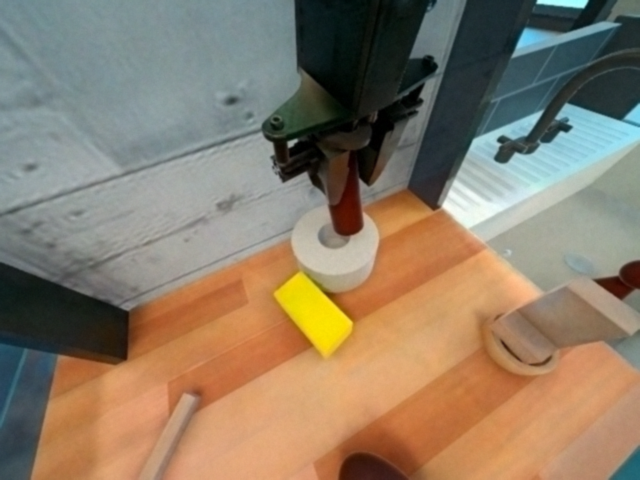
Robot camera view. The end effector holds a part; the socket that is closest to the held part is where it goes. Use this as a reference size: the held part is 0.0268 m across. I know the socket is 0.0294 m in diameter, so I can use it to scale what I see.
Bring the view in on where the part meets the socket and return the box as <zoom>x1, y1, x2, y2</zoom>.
<zoom>310, 180, 410, 280</zoom>
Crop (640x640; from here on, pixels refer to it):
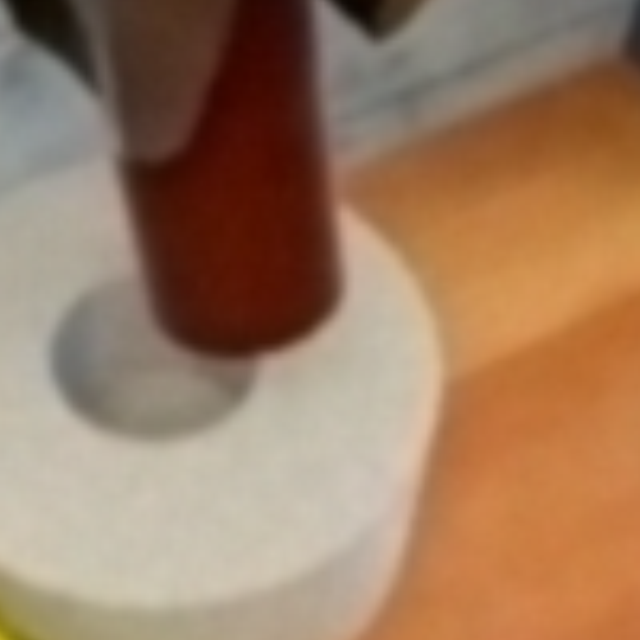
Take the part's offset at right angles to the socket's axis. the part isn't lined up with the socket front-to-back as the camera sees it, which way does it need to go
forward, toward the camera
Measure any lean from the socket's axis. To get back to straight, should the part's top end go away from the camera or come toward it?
Toward
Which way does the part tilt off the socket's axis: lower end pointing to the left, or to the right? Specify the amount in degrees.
9° right
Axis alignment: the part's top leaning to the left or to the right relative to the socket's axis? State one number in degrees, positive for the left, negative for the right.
9
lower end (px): (246, 294)
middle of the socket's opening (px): (154, 352)
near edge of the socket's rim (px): (152, 441)
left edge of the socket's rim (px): (49, 352)
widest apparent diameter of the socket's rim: 212 px
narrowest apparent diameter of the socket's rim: 169 px
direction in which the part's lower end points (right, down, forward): [0.22, 0.72, 0.65]
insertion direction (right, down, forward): [0.08, 0.58, 0.81]
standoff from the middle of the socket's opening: 6.5 mm
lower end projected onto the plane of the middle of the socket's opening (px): (245, 323)
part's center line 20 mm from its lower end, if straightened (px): (250, 192)
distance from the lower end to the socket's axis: 13.5 mm
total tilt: 15°
